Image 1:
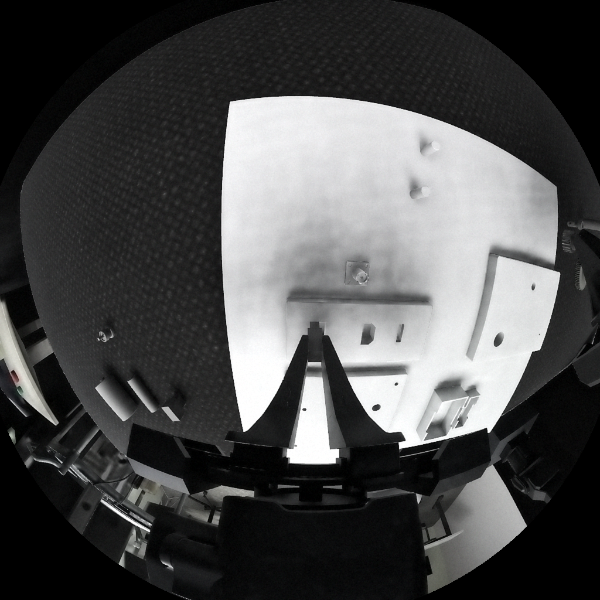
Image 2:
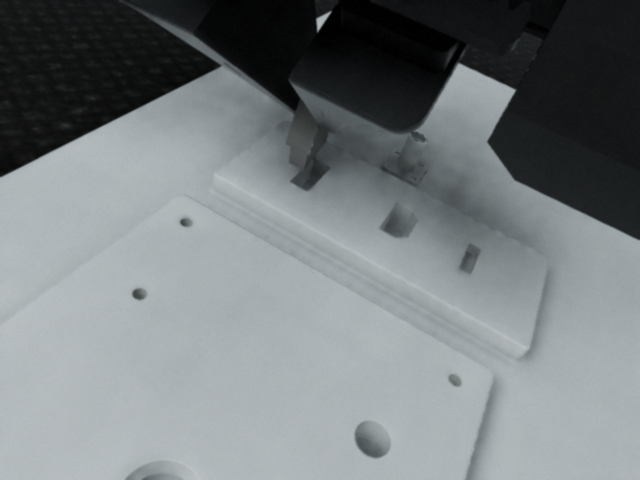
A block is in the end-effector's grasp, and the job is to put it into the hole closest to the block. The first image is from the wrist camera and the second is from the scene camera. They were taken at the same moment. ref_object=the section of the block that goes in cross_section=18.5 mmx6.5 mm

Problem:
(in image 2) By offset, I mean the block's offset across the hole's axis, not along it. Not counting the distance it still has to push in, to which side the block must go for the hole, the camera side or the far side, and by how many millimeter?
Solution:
To the camera side, 5 mm.
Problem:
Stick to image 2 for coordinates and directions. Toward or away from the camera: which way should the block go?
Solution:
Toward the camera
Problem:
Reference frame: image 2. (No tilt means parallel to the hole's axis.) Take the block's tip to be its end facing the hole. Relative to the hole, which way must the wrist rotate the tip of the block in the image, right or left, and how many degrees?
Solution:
Left, 4 degrees
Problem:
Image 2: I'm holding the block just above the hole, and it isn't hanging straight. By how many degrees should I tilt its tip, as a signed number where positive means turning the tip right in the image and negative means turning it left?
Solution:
-4°
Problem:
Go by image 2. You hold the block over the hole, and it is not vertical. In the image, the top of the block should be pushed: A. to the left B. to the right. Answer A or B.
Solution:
B
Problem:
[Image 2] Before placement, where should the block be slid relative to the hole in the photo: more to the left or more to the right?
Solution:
It should be slid more to the right.
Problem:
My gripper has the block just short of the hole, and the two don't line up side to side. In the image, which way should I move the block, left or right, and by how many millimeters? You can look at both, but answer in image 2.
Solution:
Right, 4 mm
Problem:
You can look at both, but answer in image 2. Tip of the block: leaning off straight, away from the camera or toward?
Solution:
Away
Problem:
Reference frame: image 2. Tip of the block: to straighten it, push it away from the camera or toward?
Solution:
Toward
